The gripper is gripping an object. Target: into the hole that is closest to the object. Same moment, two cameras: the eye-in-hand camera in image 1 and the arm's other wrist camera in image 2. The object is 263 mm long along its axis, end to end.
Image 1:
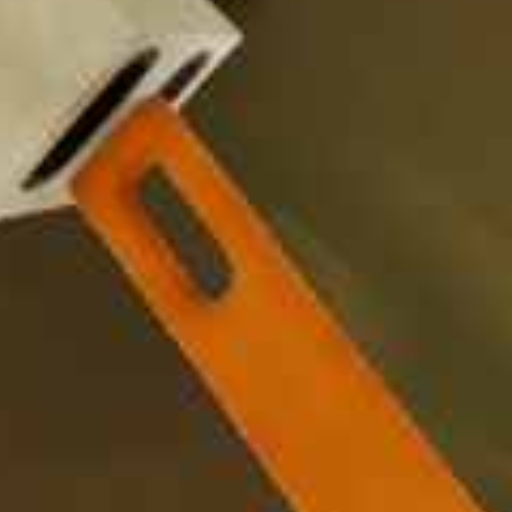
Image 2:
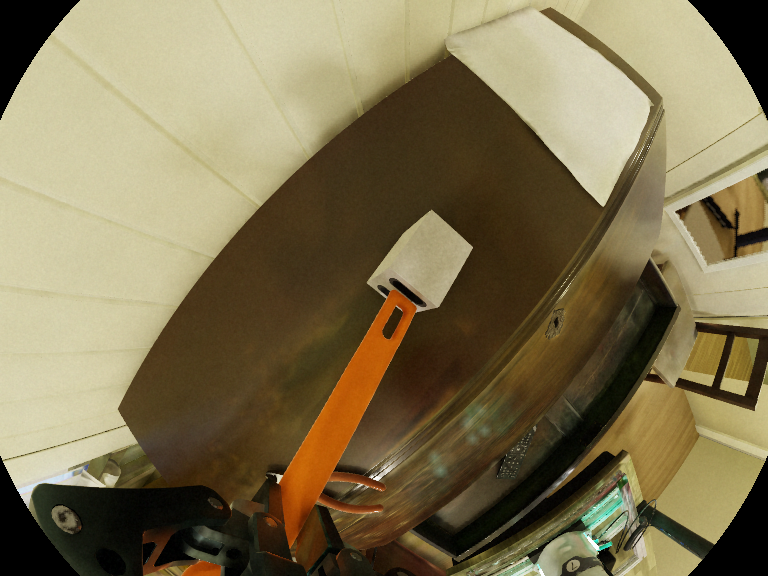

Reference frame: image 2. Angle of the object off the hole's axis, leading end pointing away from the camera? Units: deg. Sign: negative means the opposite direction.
19

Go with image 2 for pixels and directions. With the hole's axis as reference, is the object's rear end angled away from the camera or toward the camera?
toward
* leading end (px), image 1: (110, 139)
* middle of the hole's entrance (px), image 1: (90, 121)
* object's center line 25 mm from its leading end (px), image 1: (196, 255)
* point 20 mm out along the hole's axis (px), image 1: (177, 214)
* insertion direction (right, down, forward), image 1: [-0.66, -0.73, 0.18]
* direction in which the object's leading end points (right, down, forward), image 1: [-0.48, -0.74, 0.47]
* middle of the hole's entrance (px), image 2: (407, 293)
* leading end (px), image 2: (404, 298)
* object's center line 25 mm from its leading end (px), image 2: (389, 327)
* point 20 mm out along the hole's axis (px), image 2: (391, 317)
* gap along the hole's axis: 4.3 mm
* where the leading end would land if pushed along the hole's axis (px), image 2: (408, 293)
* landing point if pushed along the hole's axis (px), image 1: (91, 119)

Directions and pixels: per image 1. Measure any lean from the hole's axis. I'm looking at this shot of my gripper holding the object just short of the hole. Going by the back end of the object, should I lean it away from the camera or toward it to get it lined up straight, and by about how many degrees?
Away from the camera, 18°

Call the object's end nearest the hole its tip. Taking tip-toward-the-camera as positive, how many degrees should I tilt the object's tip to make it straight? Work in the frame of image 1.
18 degrees
